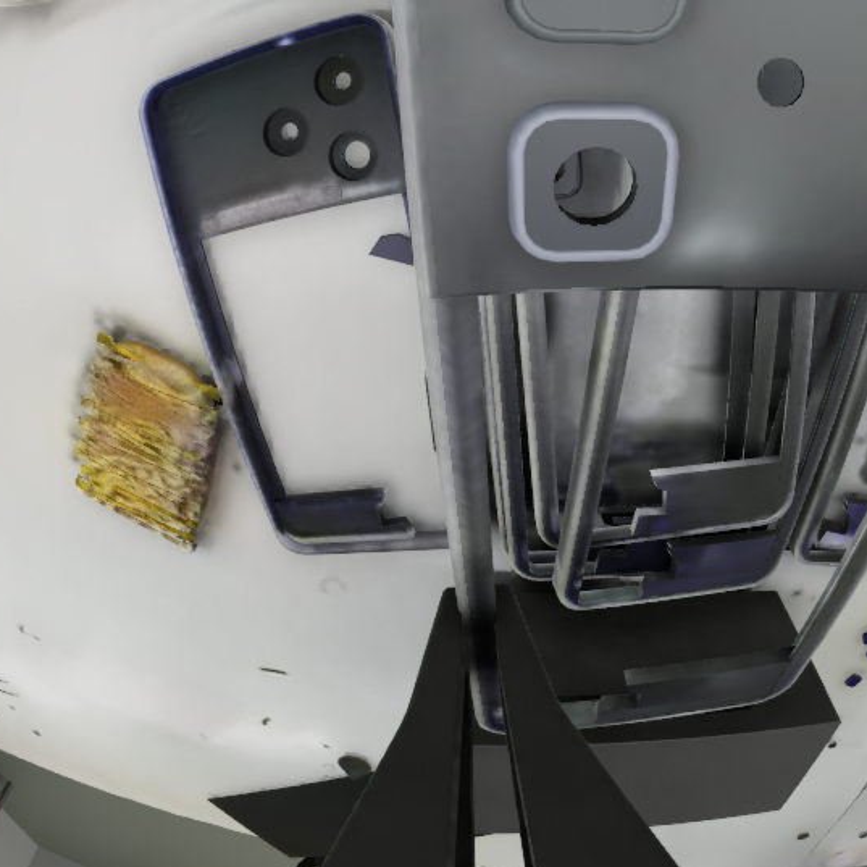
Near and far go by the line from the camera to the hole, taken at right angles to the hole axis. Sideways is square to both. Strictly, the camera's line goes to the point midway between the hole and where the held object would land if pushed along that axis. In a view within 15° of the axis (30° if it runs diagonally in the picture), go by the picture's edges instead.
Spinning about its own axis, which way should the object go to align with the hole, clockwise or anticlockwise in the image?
It should go clockwise.
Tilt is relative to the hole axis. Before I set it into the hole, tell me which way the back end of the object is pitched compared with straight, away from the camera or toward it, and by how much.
Toward the camera by 13°
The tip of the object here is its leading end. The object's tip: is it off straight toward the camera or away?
Away, by 13°.
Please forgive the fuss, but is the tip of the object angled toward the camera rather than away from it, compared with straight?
No
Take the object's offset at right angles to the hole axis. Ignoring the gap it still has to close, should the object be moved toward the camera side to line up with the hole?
No
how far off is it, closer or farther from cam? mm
closer, 21.7 mm
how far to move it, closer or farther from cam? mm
farther, 21.7 mm
